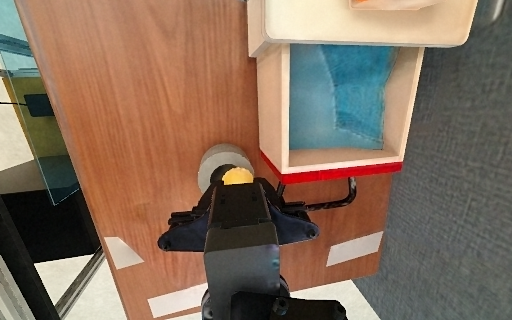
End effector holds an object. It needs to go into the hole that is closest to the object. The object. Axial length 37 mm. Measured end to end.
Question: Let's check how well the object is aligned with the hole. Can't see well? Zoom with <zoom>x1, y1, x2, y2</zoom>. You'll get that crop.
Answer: <zoom>180, 140, 280, 240</zoom>
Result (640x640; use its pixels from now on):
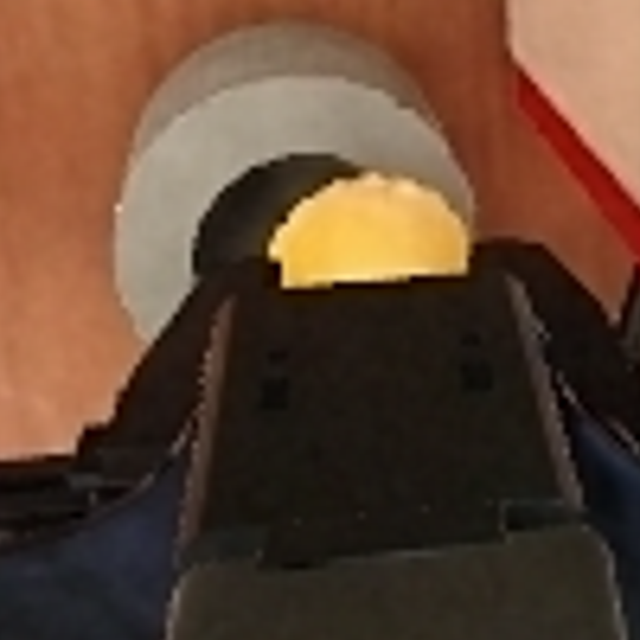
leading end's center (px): [369, 260]
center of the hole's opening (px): [300, 251]
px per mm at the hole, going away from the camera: 5.9
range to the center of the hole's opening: 20.5 cm
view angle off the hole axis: 22.8°
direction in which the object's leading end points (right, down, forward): [-0.12, -0.37, 0.92]
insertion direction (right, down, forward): [-0.18, -0.30, 0.94]
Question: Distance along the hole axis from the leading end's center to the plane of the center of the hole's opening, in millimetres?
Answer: Unclear from this far: about 0 to 17 mm. A closer look would help.
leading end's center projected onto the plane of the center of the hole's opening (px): [367, 254]
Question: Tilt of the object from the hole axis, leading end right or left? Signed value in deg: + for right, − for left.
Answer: 4.0
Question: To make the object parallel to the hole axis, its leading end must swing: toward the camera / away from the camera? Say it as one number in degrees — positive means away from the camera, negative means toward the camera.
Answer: 3.6
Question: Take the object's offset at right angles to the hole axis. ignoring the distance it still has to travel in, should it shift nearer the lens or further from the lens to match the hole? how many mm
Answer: nearer the lens, 2.8 mm
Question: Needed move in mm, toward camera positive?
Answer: 2.8 mm
